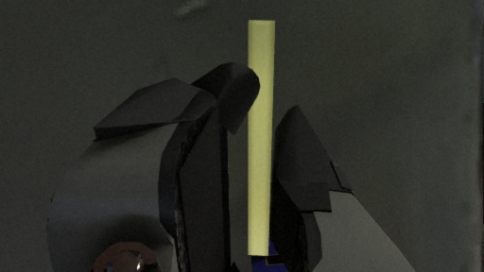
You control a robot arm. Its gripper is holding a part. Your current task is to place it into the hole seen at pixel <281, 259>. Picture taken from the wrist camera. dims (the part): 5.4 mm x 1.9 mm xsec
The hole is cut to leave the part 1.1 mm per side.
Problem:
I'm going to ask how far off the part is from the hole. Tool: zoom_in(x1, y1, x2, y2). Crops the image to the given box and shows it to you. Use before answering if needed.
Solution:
zoom_in(180, 122, 330, 272)
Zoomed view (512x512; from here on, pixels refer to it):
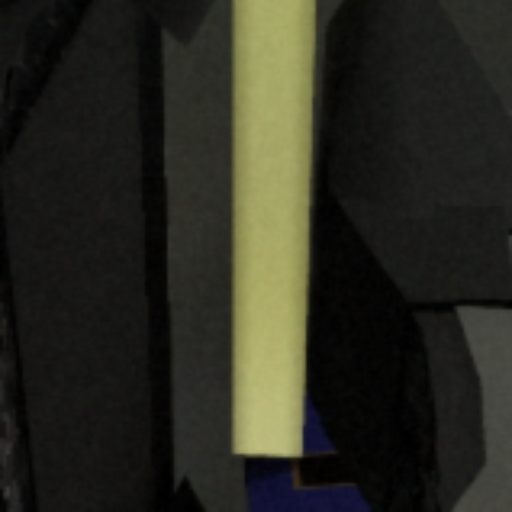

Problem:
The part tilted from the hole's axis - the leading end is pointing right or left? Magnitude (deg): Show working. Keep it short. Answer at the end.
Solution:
Leading end at (268, 446)
30 mm back along its center line: (272, 146)
If it were straight, that would be at (250, 98)
The difference has a component of 21.2 px right
At about 13.93 px/mm, that's 21.2 / 13.93 = 1.5 mm
Its rear end leans asin(1.5 / 30) = 3° that way, so its leading end points left
So: Left, 3°

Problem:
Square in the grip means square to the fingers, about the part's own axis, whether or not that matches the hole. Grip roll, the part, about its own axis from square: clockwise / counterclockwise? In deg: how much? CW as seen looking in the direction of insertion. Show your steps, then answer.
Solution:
Across its leading end, its midline runs from (234, 445) to (302, 447)
Square in the fingers, that would run from (234, 445) to (302, 446)
So it's rolled about 2° clockwise
So: Clockwise, 2°

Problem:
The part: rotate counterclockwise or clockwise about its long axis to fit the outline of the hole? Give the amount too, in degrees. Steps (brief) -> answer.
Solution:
Across its leading end, its midline runs from (234, 445) to (302, 447)
Matched to the hole, that would run from (234, 447) to (302, 445)
So it's rolled about 5° clockwise
So: Counterclockwise, 5°

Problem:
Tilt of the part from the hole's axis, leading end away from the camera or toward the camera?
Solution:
Away

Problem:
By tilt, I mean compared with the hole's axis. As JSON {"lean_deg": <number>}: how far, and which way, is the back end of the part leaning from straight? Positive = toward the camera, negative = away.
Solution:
{"lean_deg": 13}

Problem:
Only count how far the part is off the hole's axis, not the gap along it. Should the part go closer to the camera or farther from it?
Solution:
Closer

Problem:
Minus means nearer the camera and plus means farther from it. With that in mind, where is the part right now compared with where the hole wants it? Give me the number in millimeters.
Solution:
+1.7 mm

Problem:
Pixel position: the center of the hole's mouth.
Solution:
(347, 468)

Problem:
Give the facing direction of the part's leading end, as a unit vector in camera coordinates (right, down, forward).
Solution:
[0.01, 0.82, 0.57]
